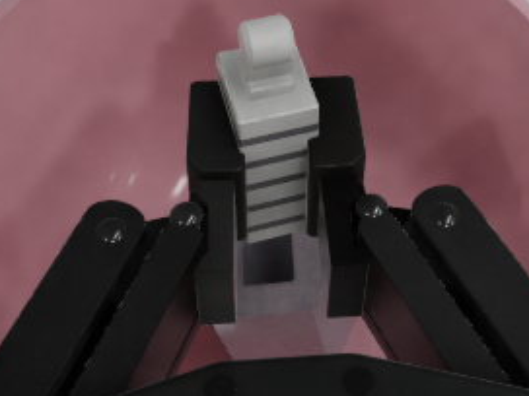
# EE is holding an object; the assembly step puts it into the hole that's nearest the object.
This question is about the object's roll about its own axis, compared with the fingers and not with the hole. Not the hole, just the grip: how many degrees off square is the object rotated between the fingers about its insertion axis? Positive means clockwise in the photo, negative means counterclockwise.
-13°
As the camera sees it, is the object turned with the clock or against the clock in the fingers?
against
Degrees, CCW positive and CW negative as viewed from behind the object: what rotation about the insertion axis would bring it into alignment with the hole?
-13°
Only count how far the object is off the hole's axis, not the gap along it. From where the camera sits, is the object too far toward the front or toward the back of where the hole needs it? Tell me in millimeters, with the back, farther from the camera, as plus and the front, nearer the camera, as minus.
-9 mm
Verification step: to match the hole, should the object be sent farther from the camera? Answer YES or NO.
YES
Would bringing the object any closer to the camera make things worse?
Yes
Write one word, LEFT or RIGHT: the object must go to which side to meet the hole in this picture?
LEFT
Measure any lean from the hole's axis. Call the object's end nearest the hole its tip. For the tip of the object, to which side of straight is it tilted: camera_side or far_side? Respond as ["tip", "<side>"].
["tip", "camera_side"]
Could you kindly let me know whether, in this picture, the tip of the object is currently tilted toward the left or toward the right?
The tip is tilted toward the left.
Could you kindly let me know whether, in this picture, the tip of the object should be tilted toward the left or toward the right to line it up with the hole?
The tip should be tilted toward the right.
